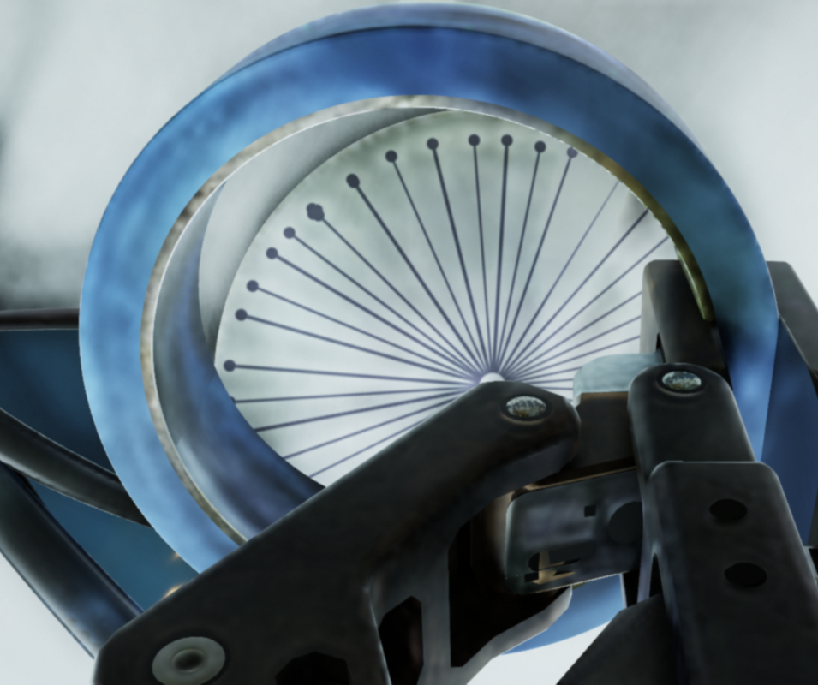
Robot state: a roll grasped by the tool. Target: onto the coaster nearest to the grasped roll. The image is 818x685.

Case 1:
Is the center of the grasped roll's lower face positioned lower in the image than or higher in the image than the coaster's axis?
Higher
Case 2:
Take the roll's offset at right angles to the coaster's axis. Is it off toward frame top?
Yes
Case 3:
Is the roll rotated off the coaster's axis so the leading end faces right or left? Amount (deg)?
7° right
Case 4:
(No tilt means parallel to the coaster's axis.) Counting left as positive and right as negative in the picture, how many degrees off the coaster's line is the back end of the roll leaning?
7°
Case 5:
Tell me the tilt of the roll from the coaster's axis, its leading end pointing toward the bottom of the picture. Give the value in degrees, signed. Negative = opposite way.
-19
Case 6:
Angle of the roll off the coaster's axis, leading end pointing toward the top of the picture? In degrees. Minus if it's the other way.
19
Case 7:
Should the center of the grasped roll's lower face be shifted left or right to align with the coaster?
Right
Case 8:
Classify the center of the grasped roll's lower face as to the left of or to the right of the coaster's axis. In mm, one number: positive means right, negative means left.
-12.0
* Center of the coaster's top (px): (493, 384)
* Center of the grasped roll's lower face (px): (441, 313)
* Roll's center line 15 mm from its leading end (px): (436, 353)
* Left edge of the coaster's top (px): (211, 389)
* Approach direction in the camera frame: [-0.13, -0.09, 0.99]
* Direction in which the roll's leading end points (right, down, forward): [-0.01, -0.40, 0.91]
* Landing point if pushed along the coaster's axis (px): (429, 302)
